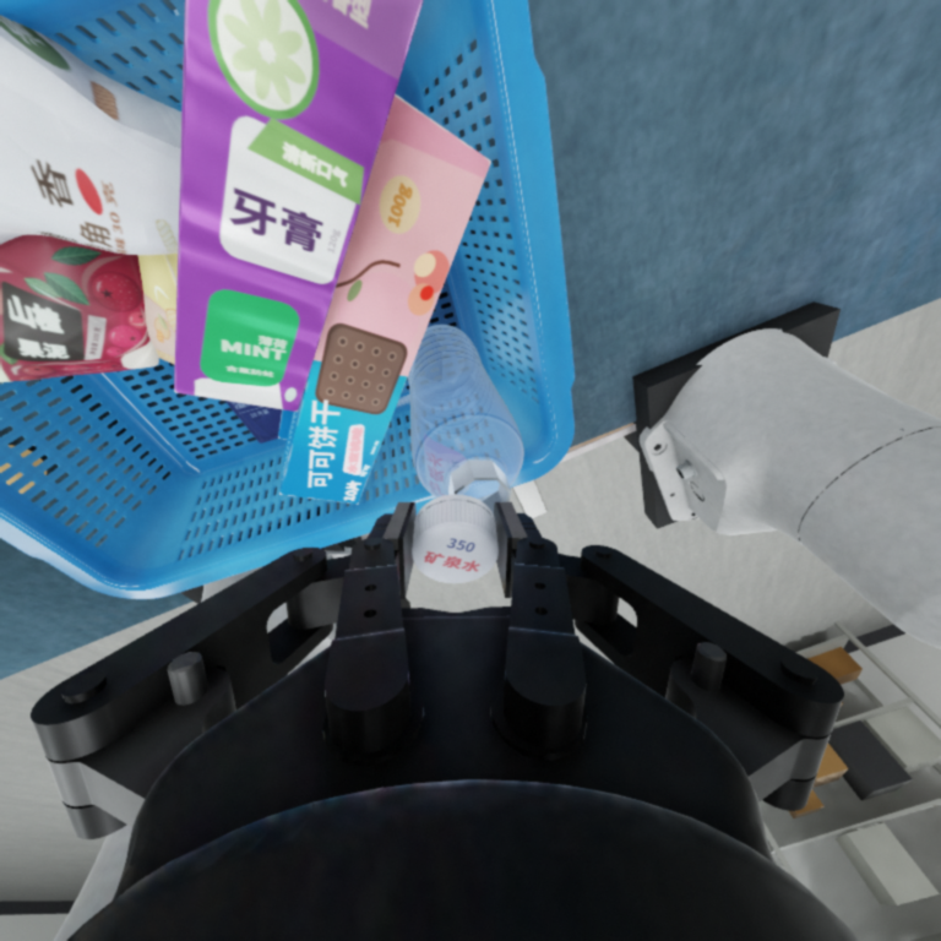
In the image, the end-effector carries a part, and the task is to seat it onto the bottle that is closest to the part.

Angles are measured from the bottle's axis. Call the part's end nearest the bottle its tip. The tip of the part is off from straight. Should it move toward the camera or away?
toward
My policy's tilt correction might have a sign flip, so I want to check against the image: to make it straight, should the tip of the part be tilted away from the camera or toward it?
The tip should be tilted toward the camera.
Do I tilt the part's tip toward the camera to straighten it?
Yes.
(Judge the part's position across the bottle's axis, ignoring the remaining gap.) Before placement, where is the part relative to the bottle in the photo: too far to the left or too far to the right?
It's too far to the left.
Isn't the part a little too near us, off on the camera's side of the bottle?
Yes
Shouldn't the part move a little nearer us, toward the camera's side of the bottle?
No
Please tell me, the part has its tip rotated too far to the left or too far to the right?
Too far to the right.
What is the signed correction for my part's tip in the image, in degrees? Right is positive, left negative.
-7°
